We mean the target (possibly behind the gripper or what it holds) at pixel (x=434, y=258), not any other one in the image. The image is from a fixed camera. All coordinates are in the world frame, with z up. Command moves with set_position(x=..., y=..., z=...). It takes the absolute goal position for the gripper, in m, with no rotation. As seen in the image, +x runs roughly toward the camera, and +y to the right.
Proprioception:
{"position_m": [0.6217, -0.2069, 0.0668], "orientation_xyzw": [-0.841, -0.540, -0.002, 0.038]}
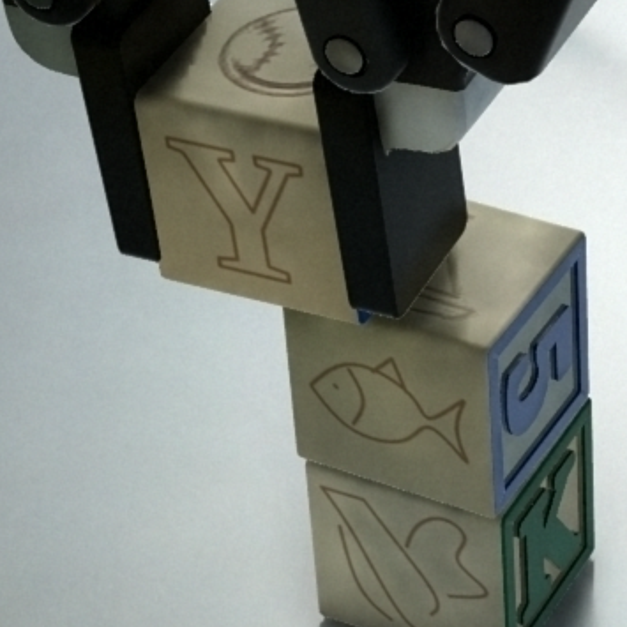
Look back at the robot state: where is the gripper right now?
[0.6217, -0.2069, 0.0668]
